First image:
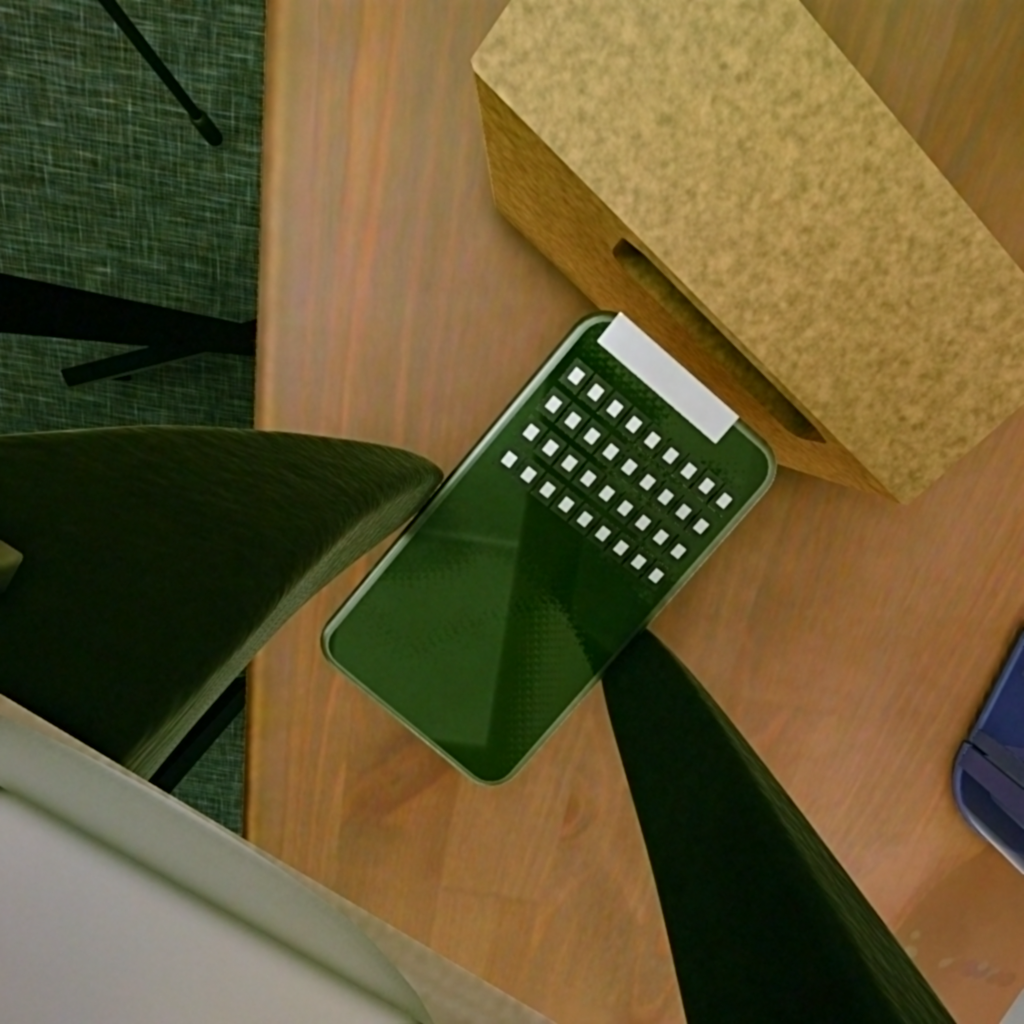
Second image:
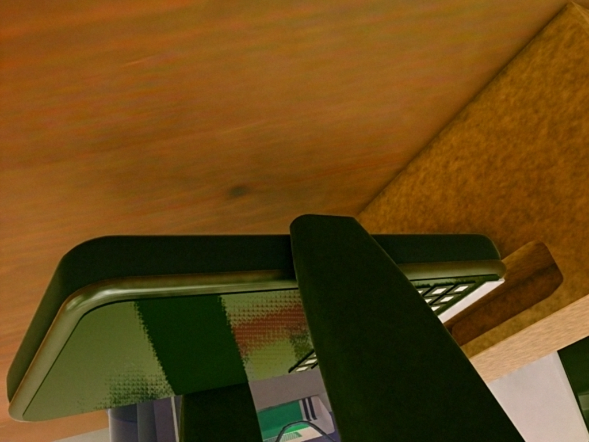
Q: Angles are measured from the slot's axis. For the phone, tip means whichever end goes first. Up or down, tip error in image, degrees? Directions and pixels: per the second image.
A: Up 5°

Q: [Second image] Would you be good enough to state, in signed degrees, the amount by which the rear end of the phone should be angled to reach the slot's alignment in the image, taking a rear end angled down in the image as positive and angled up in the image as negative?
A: -5°

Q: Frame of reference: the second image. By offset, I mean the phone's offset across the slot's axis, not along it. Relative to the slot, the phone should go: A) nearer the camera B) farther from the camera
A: A

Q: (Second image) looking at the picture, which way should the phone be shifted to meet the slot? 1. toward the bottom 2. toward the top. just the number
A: 1

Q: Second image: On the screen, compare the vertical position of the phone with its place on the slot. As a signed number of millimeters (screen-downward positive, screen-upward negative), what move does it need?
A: +3.2 mm
